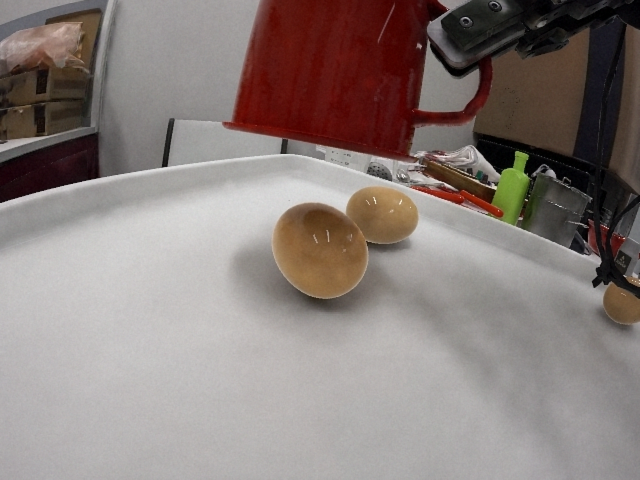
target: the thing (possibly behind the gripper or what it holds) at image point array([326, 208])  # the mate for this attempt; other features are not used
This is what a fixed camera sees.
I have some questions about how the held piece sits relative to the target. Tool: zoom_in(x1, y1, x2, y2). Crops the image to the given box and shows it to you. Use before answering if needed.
zoom_in(100, 0, 470, 370)
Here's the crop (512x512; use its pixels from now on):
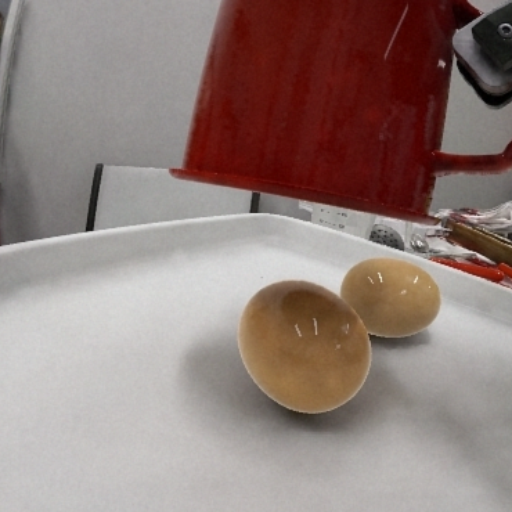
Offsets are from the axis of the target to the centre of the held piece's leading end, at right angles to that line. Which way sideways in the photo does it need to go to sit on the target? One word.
right
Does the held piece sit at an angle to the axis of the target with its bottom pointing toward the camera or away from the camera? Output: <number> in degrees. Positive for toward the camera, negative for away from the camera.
3
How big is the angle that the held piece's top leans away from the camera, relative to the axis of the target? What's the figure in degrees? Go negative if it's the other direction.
3
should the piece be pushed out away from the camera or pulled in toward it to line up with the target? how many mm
pulled in toward the camera, 5.2 mm
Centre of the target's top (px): (313, 288)
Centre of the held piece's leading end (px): (305, 198)
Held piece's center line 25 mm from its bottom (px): (318, 127)
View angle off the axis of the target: 73°
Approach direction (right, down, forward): [-0.17, 0.90, 0.40]
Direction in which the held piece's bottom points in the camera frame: [-0.18, 0.92, 0.35]
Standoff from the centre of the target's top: 29.9 mm
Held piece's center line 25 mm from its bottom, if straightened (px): (318, 126)
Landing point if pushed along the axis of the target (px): (291, 280)
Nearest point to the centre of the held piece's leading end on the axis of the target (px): (330, 204)
